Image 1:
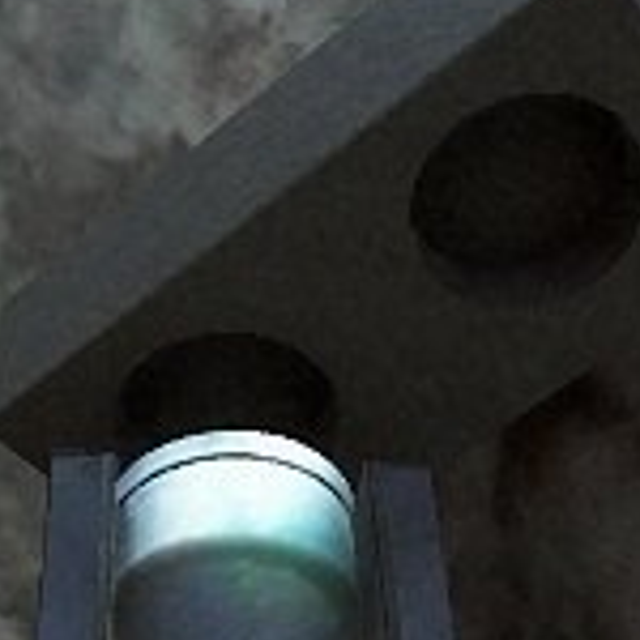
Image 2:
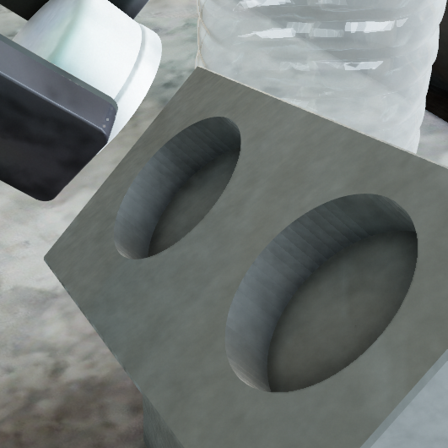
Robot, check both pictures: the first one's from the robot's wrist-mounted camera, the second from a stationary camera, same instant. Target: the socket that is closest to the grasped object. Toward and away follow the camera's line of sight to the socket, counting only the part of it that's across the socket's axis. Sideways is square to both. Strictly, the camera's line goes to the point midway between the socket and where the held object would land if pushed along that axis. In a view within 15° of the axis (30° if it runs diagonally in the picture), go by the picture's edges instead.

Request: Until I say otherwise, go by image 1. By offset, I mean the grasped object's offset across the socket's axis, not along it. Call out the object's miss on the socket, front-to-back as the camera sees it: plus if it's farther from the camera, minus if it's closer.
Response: -3.1 mm
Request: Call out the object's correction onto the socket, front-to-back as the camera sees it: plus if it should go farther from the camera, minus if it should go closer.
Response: +3.1 mm
